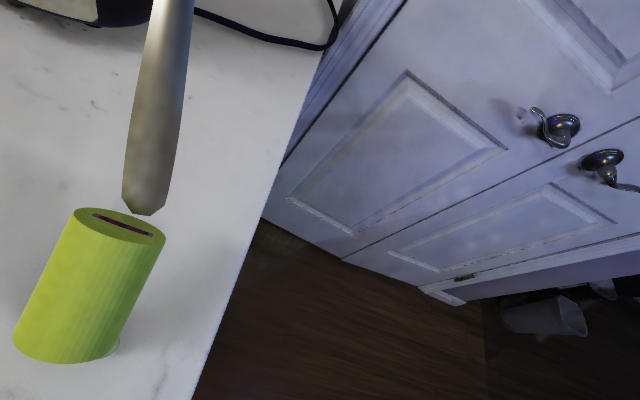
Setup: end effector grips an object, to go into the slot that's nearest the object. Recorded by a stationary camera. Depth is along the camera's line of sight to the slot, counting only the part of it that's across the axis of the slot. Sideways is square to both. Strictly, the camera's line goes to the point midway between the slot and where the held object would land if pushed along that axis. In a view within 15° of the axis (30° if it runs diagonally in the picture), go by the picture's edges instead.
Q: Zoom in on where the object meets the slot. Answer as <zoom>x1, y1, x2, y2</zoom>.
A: <zoom>50, 100, 270, 320</zoom>
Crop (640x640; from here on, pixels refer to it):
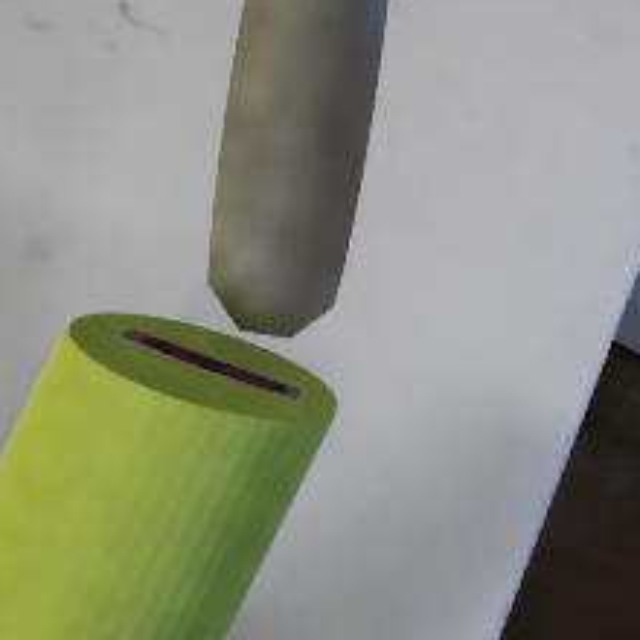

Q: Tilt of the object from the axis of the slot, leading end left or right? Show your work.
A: Leading end at (266, 333)
30 mm back along its center line: (298, 127)
If it were straight, that would be at (360, 144)
The difference has a component of 62.1 px left
At about 8.25 px/mm, that's 62.1 / 8.25 = 7.5 mm
Its rear end leans asin(7.5 / 30) = 14° that way, so its leading end points right
Answer: Right

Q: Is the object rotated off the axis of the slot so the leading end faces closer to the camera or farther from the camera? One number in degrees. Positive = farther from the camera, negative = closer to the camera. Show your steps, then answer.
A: If it were straight, the object would be seen about 75° from end-on
It's seen about 68° from end-on
Its rear end leans 75 - 68 = 7° closer to the camera, so its leading end points farther from the camera
Answer: 7

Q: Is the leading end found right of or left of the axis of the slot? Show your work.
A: Leading end at (266, 333), slot at (213, 365)
Gap along the axis ≈ 6.7 mm
Pushed straight in, it lands at (245, 375)
Its miss has a component of 33.4 px right
Scale that way ≈ 8.14 px/mm
Offset = 33.4 / 8.14 = 4.1 mm
Answer: Right

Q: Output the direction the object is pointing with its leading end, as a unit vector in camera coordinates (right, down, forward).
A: [-0.28, 0.93, 0.22]
